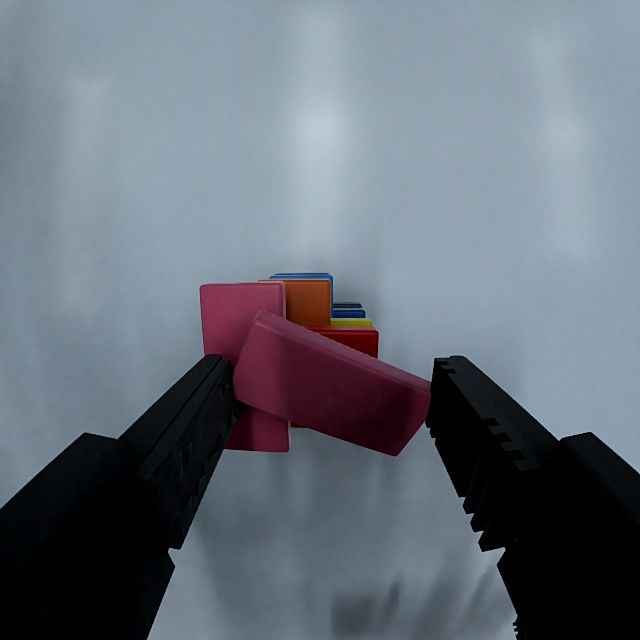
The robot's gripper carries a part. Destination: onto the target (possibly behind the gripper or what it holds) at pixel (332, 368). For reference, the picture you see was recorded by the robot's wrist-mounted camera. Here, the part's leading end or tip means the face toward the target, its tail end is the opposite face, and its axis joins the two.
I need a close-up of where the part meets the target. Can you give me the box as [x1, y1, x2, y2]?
[200, 230, 480, 510]
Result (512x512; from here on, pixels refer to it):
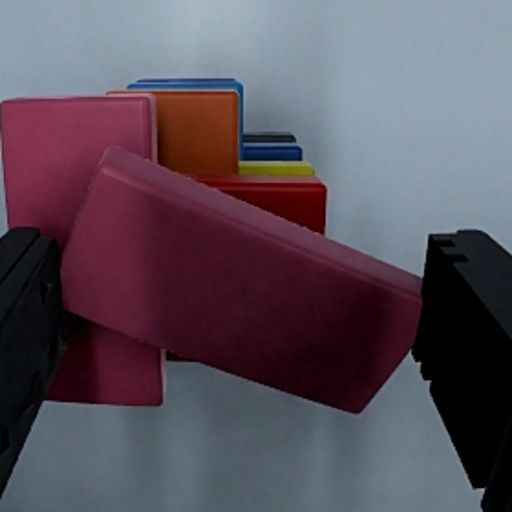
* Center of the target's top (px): (242, 253)
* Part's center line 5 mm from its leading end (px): (246, 302)
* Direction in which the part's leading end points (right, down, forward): [0.02, -0.37, 0.93]
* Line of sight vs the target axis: 19°
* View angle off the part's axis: 33°
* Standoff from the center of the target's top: 9.0 mm
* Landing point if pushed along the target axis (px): (244, 255)
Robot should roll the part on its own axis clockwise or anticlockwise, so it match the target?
anticlockwise
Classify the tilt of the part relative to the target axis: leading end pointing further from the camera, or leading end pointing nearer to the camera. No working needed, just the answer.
Nearer
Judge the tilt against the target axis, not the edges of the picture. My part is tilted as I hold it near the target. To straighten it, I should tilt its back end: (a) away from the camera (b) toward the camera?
b
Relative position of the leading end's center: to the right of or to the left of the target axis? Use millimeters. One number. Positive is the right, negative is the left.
+0.2
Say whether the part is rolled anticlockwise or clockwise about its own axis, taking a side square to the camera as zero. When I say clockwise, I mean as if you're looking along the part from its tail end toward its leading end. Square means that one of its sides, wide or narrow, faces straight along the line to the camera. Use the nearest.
Clockwise
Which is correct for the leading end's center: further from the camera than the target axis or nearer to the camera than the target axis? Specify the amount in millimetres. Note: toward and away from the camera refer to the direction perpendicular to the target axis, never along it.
0.3 mm further
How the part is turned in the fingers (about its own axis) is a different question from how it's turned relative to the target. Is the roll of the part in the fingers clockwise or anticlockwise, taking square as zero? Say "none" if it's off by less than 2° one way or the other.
Clockwise
